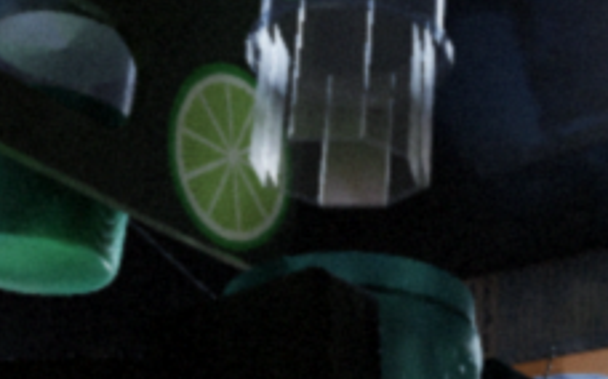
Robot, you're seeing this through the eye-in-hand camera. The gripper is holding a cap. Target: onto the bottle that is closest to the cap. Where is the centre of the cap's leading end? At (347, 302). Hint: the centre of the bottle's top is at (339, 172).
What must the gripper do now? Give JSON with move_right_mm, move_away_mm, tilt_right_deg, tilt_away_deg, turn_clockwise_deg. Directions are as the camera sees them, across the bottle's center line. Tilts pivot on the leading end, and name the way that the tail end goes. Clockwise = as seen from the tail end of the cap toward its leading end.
{"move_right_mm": -1.8, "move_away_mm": 10.0, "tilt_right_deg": -3, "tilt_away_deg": 3, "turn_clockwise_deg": 0}
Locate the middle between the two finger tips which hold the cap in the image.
(352, 345)
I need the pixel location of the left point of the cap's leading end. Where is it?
(222, 299)
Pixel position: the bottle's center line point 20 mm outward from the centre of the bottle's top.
(327, 346)
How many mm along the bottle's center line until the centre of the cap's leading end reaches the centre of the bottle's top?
18.5 mm
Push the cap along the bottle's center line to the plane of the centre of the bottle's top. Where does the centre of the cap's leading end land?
(359, 135)
